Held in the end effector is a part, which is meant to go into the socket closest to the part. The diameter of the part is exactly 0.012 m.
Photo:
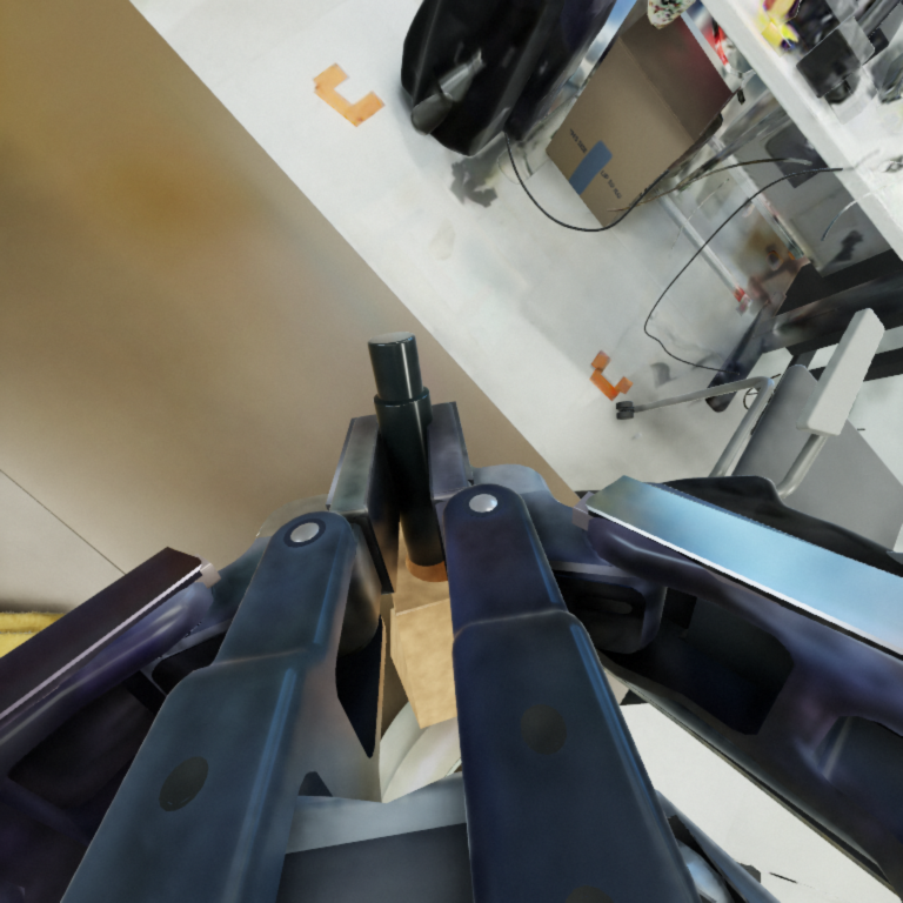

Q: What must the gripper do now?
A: Shift the part 2 mm to the right. Then slide it straight in.
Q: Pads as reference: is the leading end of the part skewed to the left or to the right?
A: Left
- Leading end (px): (429, 550)
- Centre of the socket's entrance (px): (439, 556)
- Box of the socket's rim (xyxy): [405, 533, 473, 582]
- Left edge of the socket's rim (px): (405, 561)
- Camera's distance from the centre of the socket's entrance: 10.8 cm
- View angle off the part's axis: 47°
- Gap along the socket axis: 1 mm
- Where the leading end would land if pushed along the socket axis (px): (430, 552)
